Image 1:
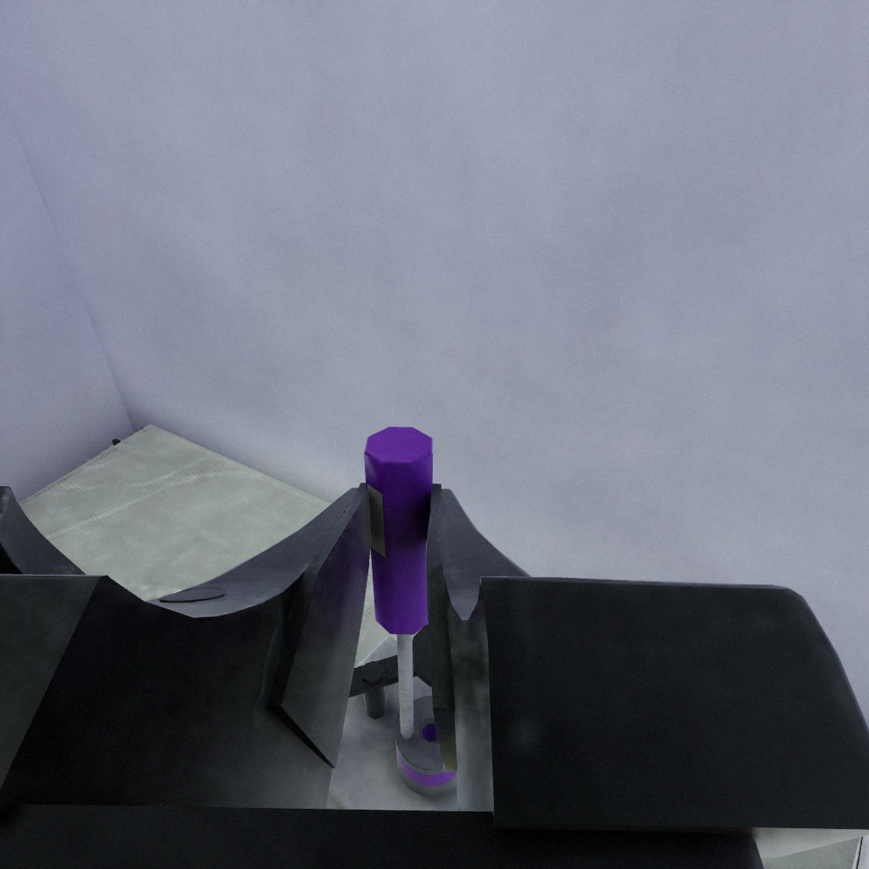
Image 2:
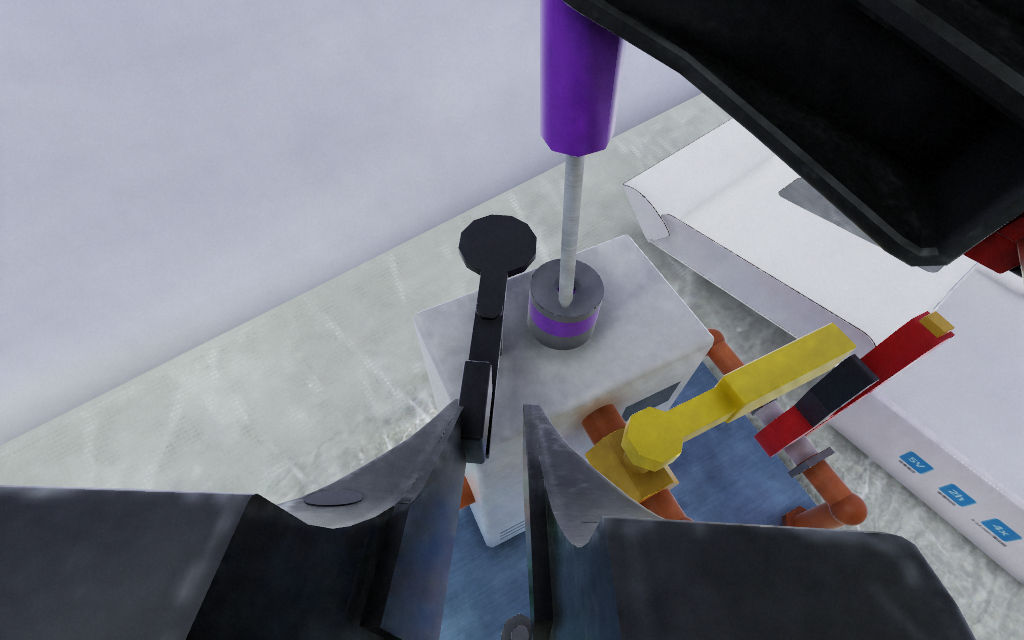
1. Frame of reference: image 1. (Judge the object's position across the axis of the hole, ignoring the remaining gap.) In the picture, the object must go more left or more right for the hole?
More right
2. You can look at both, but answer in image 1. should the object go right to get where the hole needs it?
yes
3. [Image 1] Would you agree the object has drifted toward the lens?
Yes
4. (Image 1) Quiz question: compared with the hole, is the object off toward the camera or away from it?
Toward it
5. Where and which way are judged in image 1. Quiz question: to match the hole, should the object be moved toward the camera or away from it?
Away from it
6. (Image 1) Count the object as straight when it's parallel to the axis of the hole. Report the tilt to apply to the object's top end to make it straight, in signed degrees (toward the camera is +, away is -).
+4°
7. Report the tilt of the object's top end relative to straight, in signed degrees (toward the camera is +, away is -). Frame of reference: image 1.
-4°
